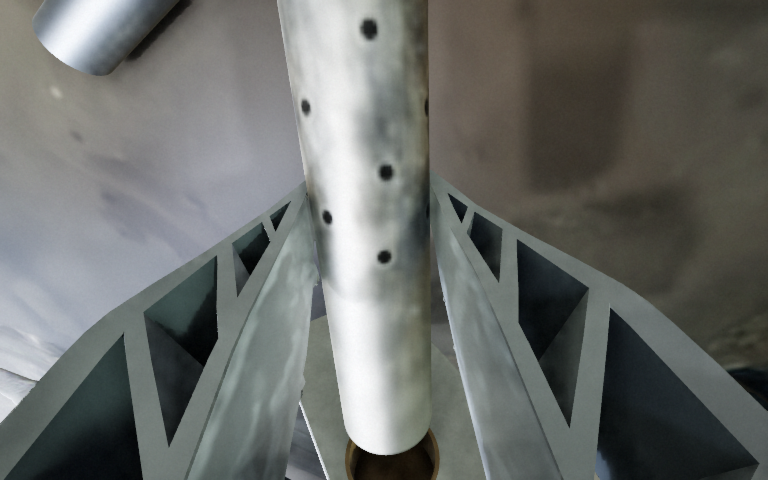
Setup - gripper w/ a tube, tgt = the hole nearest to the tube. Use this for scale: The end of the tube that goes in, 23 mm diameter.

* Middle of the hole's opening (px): (391, 453)
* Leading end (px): (387, 412)
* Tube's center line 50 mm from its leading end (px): (373, 236)
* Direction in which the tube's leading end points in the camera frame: [0.06, 0.92, 0.39]
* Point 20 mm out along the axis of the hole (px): (387, 414)
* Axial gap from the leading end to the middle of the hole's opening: 20.9 mm
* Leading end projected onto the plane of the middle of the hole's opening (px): (391, 452)
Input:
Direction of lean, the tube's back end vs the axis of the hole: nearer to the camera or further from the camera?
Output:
Further
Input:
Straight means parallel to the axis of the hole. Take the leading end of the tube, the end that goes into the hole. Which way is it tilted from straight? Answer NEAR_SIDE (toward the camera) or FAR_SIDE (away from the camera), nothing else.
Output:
NEAR_SIDE
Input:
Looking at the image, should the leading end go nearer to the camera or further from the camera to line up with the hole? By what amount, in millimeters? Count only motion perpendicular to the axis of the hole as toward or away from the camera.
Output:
Nearer, 0.3 mm
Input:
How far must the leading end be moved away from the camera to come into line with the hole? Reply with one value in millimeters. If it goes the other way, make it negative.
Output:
-0.3
